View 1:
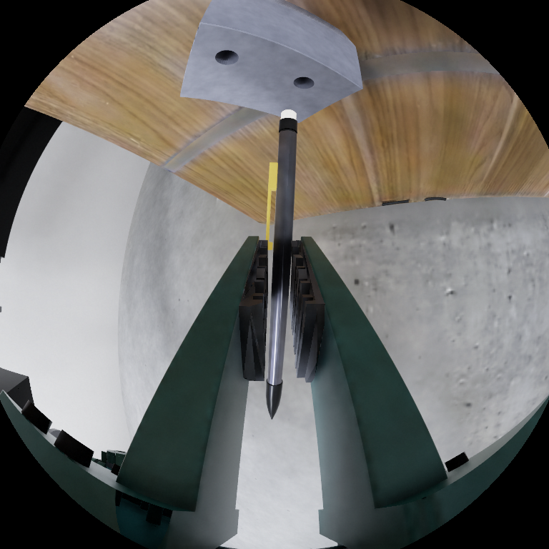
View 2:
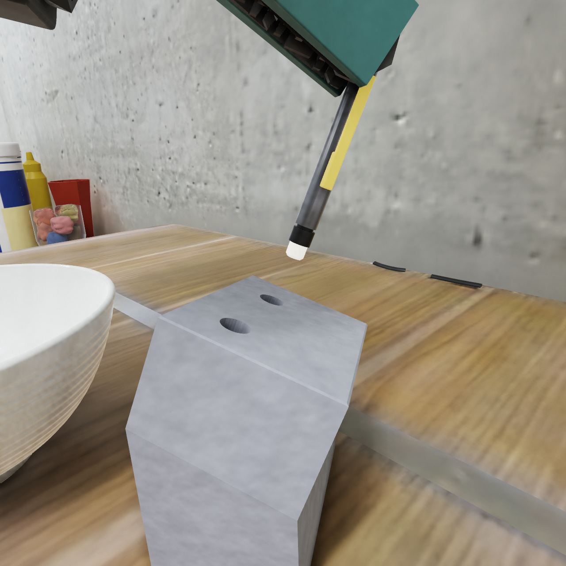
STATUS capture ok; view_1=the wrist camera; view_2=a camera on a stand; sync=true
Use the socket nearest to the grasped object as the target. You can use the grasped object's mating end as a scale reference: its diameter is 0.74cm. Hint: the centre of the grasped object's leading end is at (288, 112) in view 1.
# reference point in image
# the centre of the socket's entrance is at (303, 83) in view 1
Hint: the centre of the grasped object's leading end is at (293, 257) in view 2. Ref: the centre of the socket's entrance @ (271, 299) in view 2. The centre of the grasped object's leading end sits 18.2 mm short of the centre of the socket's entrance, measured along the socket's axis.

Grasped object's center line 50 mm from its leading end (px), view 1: (283, 229)
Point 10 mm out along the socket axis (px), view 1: (303, 98)
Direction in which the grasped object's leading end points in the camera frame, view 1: [0.05, -0.97, -0.22]
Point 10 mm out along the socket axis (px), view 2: (281, 274)
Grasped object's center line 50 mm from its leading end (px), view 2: (352, 105)
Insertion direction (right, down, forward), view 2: [-0.34, 0.91, 0.25]
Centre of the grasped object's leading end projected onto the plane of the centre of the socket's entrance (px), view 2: (275, 306)
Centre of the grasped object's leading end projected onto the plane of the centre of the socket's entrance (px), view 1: (290, 82)
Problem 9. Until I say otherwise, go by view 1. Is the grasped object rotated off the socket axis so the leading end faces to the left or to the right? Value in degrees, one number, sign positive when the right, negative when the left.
0
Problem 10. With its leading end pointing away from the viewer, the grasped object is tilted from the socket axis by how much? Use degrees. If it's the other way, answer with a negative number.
-1
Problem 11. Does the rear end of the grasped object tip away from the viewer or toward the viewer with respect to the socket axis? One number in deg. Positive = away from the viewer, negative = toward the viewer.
1
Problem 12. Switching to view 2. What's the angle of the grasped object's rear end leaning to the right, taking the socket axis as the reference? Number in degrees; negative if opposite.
1
